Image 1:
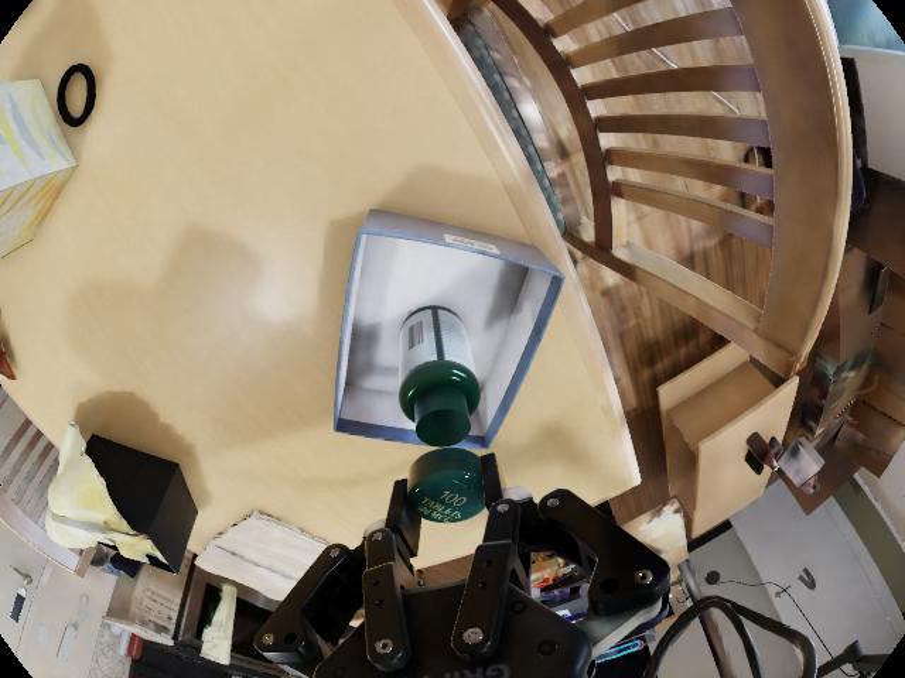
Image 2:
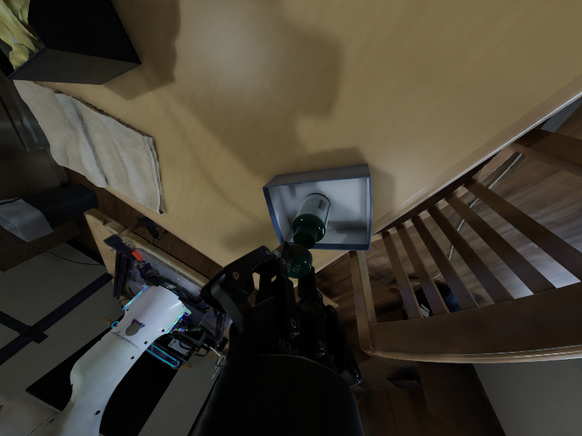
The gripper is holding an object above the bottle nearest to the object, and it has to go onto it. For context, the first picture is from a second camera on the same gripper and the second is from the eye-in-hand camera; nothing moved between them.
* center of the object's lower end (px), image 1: (447, 474)
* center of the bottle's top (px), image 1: (443, 429)
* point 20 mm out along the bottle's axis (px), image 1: (446, 456)
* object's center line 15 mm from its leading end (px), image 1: (449, 497)
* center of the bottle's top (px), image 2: (303, 241)
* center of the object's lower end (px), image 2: (296, 256)
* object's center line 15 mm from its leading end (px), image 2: (294, 265)
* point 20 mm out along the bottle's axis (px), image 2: (300, 251)
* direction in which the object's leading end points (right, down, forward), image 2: [0.22, -0.51, 0.83]
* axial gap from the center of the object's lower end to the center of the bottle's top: 30.3 mm
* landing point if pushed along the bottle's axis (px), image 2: (302, 240)
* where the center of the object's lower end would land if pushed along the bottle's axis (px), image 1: (442, 431)
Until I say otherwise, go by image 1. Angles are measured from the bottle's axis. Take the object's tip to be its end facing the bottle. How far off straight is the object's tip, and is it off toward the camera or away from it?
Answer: 5°, away from the camera
